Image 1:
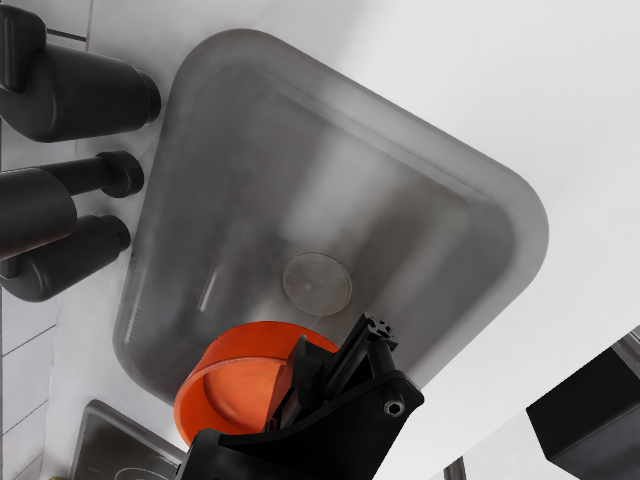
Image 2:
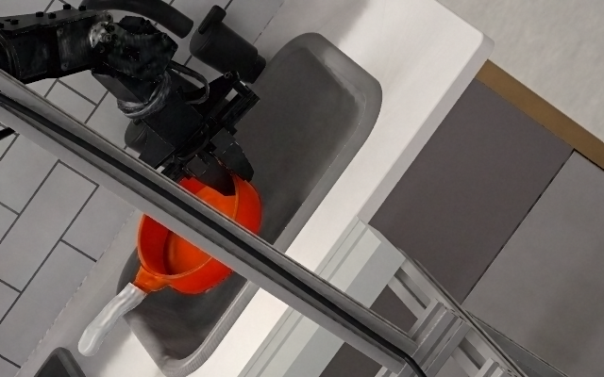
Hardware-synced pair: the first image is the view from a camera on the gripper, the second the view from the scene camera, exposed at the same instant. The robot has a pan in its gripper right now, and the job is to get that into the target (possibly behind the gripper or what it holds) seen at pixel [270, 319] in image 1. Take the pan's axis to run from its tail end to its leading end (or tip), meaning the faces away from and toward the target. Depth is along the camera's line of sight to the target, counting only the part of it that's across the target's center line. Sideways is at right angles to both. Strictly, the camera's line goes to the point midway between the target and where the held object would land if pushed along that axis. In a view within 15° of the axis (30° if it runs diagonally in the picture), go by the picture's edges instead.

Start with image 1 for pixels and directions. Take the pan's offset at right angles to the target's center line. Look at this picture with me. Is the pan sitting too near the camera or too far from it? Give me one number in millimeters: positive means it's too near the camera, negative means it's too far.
-30.1 mm
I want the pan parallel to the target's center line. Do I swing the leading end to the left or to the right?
Right
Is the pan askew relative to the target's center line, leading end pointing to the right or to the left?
Left
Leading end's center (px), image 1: [274, 384]
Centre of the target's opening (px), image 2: [238, 197]
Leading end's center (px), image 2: [210, 235]
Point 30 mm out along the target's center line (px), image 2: [205, 176]
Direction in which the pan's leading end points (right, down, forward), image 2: [0.61, 0.46, 0.65]
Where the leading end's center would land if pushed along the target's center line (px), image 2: [222, 242]
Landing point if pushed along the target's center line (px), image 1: [281, 370]
